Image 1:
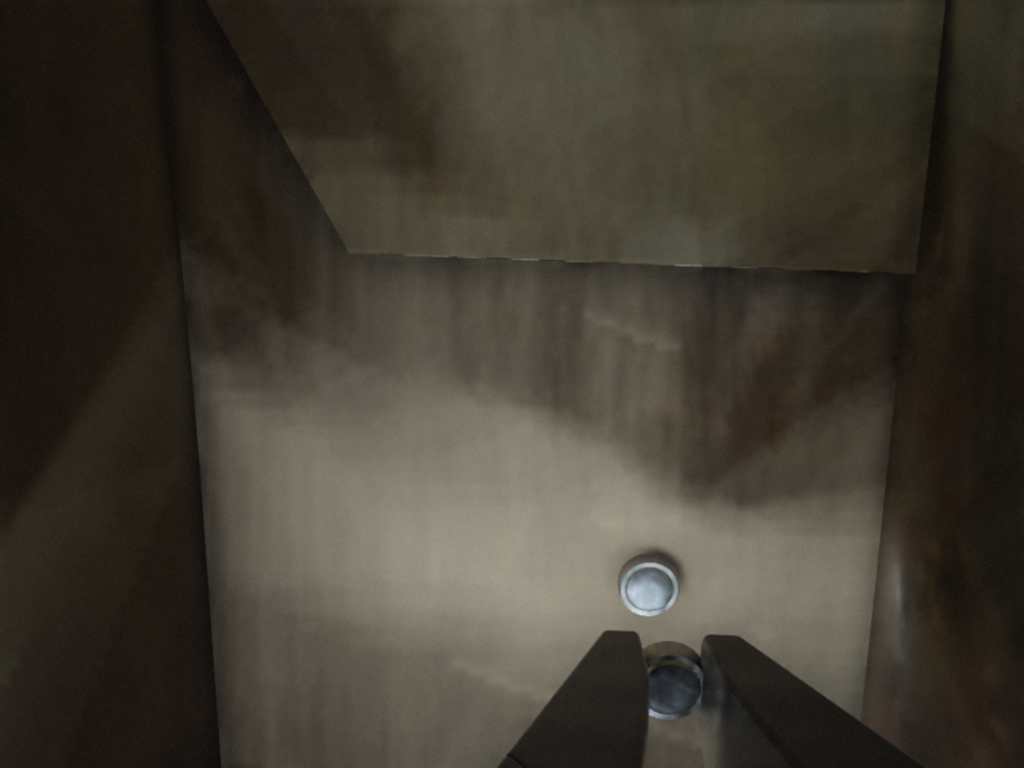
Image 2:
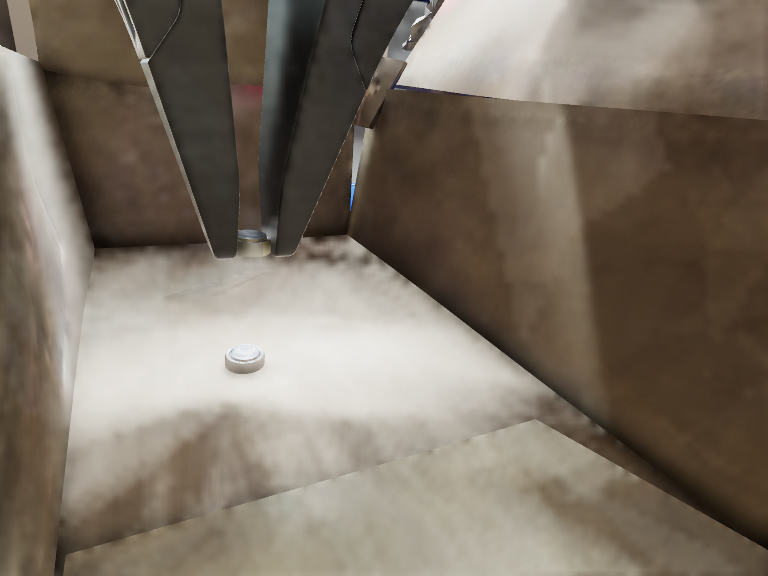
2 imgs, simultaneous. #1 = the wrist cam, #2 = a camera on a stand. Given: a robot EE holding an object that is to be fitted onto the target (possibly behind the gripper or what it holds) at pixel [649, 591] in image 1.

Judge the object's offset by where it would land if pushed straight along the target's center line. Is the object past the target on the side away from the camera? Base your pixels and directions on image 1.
No
